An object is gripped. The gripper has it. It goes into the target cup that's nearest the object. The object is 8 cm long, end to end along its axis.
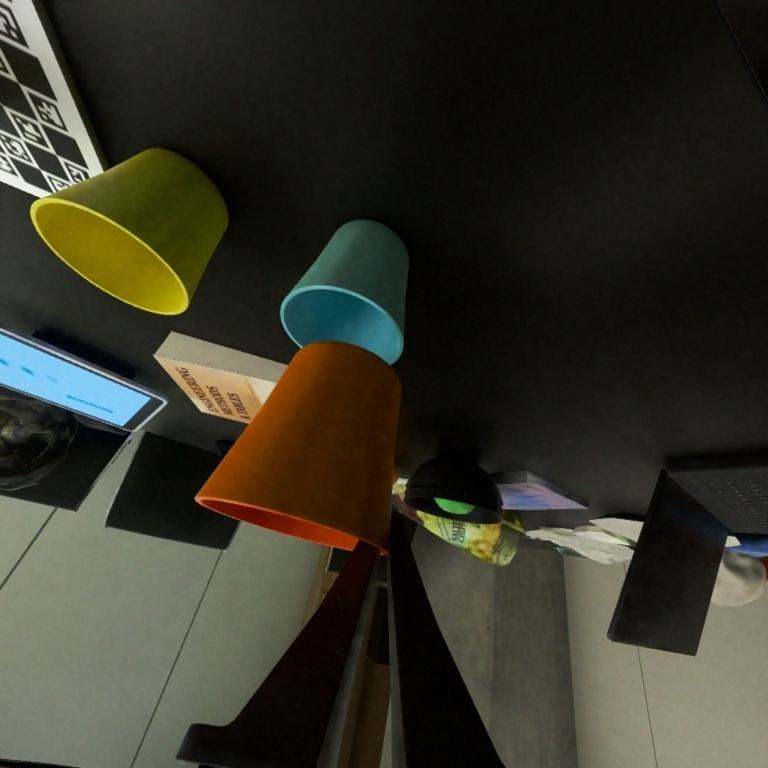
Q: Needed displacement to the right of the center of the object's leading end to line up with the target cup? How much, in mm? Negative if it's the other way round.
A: -11.4
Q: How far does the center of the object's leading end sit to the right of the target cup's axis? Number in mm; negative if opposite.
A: 11.4
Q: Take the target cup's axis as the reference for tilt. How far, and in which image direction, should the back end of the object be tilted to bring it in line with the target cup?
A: 2° to the right
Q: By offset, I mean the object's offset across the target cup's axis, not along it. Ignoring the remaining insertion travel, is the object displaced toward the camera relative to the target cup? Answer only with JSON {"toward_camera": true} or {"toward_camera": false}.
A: {"toward_camera": true}
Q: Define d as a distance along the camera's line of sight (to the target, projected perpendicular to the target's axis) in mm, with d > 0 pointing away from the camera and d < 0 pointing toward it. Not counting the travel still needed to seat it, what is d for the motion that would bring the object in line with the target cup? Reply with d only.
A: 11.9
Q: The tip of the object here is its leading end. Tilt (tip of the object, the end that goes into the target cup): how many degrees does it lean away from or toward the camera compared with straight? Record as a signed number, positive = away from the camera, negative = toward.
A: 3°
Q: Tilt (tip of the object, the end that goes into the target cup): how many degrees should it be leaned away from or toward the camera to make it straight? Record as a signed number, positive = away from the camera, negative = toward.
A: -3°
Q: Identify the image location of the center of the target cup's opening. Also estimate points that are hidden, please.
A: [341, 335]
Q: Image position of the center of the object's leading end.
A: [349, 373]
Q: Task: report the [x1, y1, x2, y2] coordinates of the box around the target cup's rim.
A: [284, 289, 399, 369]
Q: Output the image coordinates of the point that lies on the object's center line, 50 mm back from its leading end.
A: [319, 459]
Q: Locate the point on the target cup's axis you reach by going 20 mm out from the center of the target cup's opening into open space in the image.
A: [332, 361]
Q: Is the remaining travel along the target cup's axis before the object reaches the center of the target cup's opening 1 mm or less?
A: no
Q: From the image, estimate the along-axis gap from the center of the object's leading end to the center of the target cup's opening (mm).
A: 31.2 mm
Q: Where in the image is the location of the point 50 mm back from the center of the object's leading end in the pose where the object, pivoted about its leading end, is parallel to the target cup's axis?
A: [321, 462]
